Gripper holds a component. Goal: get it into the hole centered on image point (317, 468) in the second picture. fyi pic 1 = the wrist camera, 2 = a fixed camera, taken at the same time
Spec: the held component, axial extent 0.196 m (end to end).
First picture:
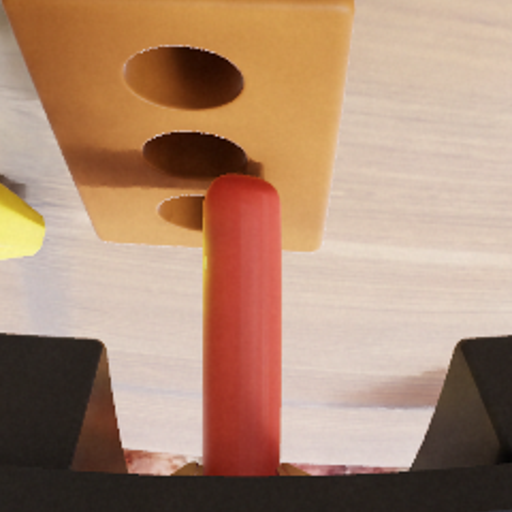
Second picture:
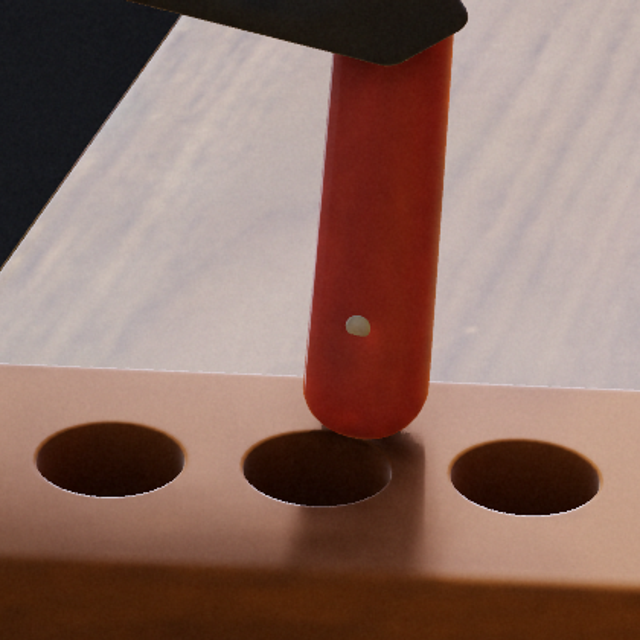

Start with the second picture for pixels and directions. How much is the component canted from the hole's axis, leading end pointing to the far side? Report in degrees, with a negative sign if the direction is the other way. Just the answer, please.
1

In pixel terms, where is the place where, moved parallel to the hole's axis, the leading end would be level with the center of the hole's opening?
(362, 436)

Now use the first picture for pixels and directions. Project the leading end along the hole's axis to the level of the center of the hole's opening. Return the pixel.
(242, 172)

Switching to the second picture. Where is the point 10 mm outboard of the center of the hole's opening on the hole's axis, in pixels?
(318, 402)

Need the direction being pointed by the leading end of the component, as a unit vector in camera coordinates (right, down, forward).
[-0.03, 0.86, 0.51]

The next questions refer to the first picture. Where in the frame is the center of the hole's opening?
(194, 156)

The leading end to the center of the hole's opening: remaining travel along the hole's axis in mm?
2 mm

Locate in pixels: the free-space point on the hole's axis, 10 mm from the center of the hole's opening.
(190, 204)

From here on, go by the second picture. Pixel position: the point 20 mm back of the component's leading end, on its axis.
(370, 296)

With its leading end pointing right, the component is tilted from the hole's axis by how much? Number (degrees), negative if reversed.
-1

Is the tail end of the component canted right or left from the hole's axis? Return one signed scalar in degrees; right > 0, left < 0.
1

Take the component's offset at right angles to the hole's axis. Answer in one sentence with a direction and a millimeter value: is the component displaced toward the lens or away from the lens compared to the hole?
It is displaced 9 mm away from the lens.

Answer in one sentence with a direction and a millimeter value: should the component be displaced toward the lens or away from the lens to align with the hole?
It should be displaced 9 mm toward the lens.

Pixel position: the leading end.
(363, 425)

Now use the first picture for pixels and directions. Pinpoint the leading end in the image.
(242, 180)
